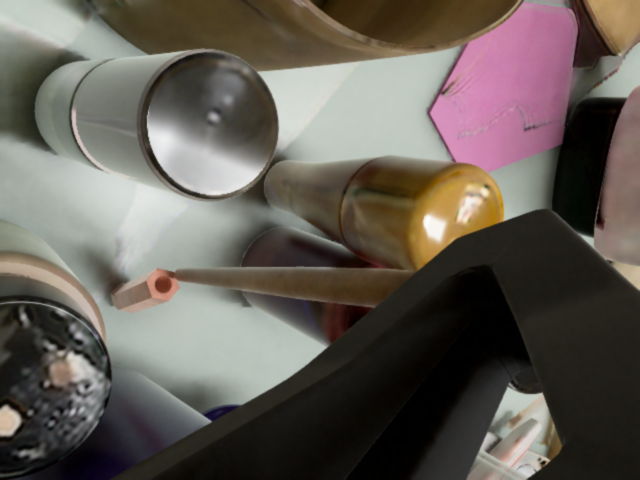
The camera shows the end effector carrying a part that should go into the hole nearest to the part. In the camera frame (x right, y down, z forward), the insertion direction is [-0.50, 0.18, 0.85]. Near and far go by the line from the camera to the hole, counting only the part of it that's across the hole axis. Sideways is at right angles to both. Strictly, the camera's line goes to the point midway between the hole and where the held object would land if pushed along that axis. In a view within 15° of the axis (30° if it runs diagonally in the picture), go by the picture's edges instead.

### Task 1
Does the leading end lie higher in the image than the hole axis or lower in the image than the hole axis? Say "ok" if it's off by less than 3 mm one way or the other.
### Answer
ok

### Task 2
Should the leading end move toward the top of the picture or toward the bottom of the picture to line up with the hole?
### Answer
Down

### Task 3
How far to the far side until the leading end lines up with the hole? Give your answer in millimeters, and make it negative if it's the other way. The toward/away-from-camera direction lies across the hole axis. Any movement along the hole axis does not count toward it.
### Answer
-5.1

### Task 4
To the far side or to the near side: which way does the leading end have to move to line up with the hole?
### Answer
Near side

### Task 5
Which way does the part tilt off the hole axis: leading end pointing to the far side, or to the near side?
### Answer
Far side

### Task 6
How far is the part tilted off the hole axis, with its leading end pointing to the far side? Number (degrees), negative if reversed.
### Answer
4.1

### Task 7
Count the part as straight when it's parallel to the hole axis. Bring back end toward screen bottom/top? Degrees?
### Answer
Toward screen top, 7.9°

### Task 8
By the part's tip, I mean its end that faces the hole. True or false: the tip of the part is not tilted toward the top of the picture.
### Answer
False
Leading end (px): (178, 274)
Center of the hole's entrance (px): (163, 284)
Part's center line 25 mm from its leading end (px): (207, 276)
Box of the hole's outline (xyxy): [154, 275, 171, 293]
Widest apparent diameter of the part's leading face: 12 px
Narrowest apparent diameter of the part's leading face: 12 px
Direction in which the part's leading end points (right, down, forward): [-0.49, 0.02, 0.87]
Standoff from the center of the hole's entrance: 1.6 mm
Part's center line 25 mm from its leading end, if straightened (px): (208, 262)
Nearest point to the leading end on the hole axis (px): (164, 283)
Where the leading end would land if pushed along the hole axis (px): (177, 275)
